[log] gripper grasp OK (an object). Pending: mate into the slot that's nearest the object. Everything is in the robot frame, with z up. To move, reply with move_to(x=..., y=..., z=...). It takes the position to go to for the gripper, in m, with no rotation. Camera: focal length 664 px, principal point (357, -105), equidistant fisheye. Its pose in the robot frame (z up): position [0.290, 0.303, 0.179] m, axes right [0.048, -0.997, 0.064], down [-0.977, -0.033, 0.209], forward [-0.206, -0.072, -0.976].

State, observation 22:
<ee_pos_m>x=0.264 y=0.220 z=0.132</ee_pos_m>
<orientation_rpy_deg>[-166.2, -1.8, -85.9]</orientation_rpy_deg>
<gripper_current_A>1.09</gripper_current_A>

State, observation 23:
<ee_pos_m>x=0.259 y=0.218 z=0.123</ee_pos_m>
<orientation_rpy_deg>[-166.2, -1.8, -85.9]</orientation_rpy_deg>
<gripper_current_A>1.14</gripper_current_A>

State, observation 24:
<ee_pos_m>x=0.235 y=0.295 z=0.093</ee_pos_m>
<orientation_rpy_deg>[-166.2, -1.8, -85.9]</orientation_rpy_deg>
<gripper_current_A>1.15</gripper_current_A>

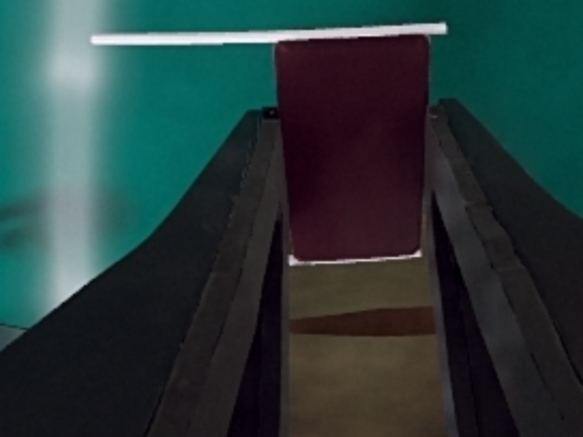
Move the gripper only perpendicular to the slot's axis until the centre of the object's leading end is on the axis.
move_to(x=0.235, y=0.278, z=0.083)

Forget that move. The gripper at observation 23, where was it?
x=0.259 y=0.218 z=0.123

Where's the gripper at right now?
x=0.235 y=0.295 z=0.093

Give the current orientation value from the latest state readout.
[-166.2, -1.8, -85.9]
